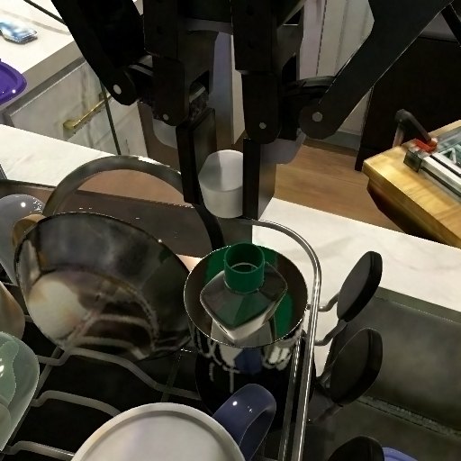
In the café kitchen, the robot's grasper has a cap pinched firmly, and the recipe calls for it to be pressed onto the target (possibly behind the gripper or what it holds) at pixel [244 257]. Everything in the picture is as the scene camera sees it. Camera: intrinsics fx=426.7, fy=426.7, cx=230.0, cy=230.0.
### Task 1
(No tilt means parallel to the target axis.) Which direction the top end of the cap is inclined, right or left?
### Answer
It is inclined to the left.

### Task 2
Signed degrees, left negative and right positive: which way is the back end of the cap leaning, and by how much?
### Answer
-5°

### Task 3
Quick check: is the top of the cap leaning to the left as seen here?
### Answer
Yes.

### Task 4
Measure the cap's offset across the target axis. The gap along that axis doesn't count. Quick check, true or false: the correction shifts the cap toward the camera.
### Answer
True

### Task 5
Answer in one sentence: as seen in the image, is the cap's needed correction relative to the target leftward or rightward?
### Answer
Its needed correction is rightward.

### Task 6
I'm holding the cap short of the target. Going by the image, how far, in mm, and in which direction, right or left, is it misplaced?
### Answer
6.2 mm, left

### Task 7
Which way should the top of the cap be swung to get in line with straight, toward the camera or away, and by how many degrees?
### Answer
Away from the camera, 10°

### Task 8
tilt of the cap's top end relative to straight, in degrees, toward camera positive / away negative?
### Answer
+10°

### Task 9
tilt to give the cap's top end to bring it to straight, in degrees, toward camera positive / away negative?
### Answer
-10°
